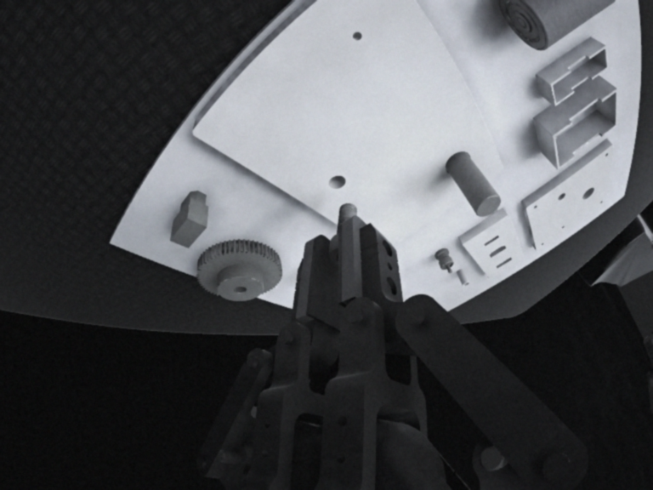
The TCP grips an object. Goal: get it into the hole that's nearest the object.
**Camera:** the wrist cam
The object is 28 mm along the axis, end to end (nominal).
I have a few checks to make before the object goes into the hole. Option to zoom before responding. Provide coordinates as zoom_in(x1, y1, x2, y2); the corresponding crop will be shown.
zoom_in(290, 140, 390, 240)
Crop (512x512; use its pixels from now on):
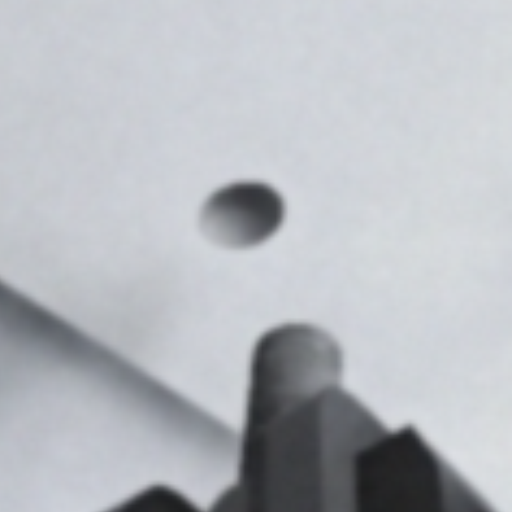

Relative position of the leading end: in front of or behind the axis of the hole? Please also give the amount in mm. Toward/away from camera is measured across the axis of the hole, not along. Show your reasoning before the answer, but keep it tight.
Leading end at (298, 355), hole at (240, 217)
Gap along the axis ≈ 25.3 mm
Pushed straight in, it lands at (236, 176)
Its miss has a component of 40.5 px toward the viewer
Scale that way ≈ 7.37 px/mm
Offset = 40.5 / 7.37 = 5.5 mm
Final answer: in front, 5.5 mm

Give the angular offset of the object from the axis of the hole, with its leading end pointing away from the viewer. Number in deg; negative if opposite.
+8

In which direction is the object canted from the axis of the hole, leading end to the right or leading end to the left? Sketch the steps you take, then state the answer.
Leading end at (298, 355)
10 mm back along its center line: (291, 436)
If it were straight, that would be at (326, 439)
The difference has a component of 32.5 px to the left
At about 11.8 px/mm, that's 32.5 / 11.8 = 2.8 mm
Its back end leans asin(2.8 / 10) = 16° that way, so its leading end points to the right
Final answer: right

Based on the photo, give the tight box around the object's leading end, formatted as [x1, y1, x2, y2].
[253, 322, 342, 388]

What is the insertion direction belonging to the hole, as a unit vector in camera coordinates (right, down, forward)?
[-0.19, -0.78, 0.60]

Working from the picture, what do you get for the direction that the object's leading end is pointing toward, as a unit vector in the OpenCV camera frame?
[0.11, -0.76, 0.64]
